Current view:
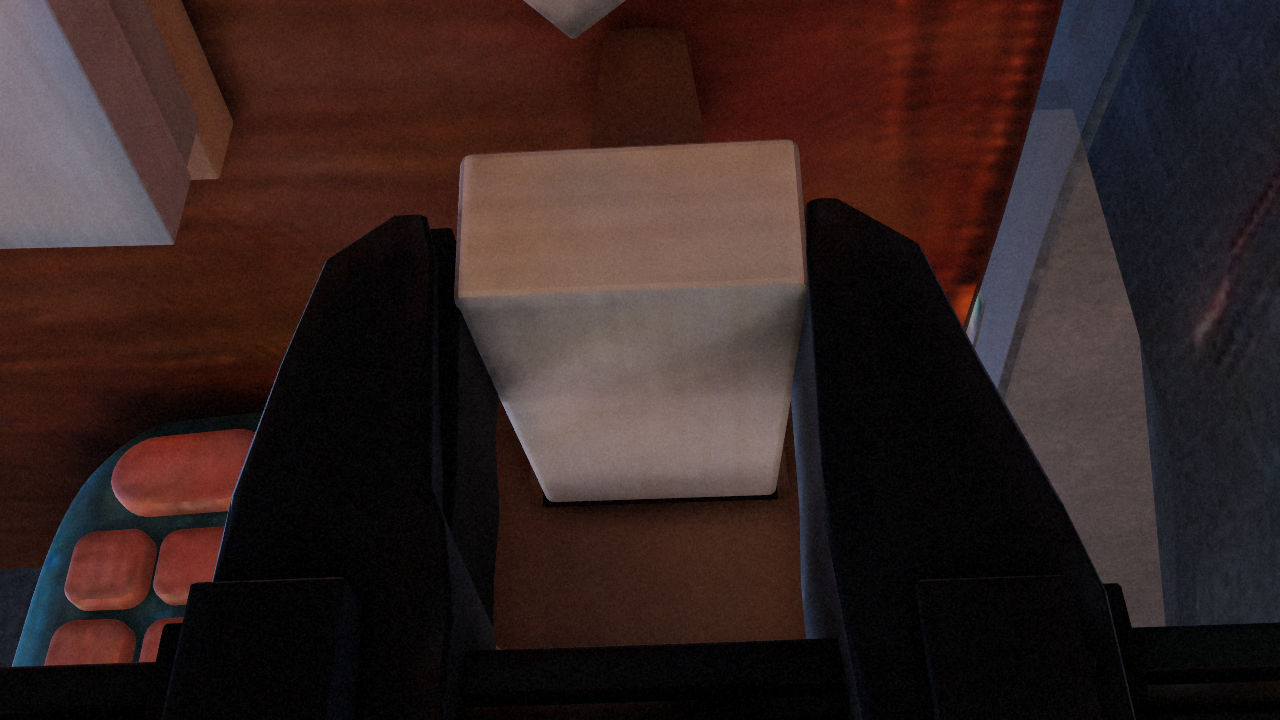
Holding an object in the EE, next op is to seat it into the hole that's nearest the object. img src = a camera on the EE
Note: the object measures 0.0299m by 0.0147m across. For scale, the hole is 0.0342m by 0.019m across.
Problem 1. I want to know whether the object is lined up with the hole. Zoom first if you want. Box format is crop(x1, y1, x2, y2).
crop(180, 20, 880, 720)
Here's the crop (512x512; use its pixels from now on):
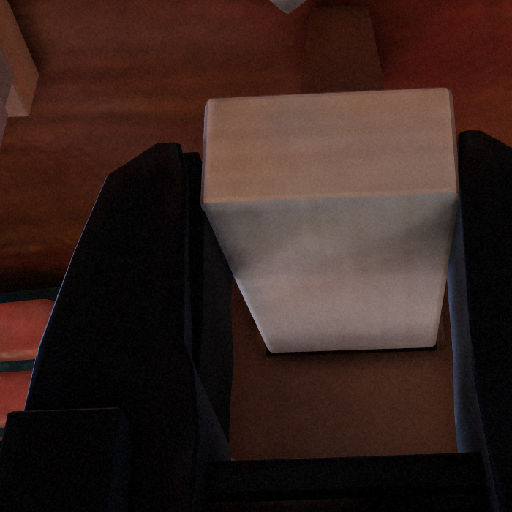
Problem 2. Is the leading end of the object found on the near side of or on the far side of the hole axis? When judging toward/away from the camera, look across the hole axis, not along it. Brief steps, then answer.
Leading end at (350, 311), hole at (349, 307)
Gap along the axis ≈ 2.4 mm
Pushed straight in, it lands at (351, 318)
Its miss has a component of 11.1 px to the near side
Scale that way ≈ 4.73 px/mm
Offset = 11.1 / 4.73 = 2.3 mm
Answer: near side
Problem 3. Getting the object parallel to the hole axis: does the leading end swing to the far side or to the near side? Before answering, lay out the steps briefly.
If it were straight, the object would be seen about 30° from end-on
It's seen about 19° from end-on
Its back end leans 30 - 19 = 11° to the near side, so its leading end points to the far side
Answer: near side
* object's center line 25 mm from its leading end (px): (343, 260)
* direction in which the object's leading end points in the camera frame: [0.06, 0.39, 0.92]
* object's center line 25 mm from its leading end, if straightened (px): (347, 232)
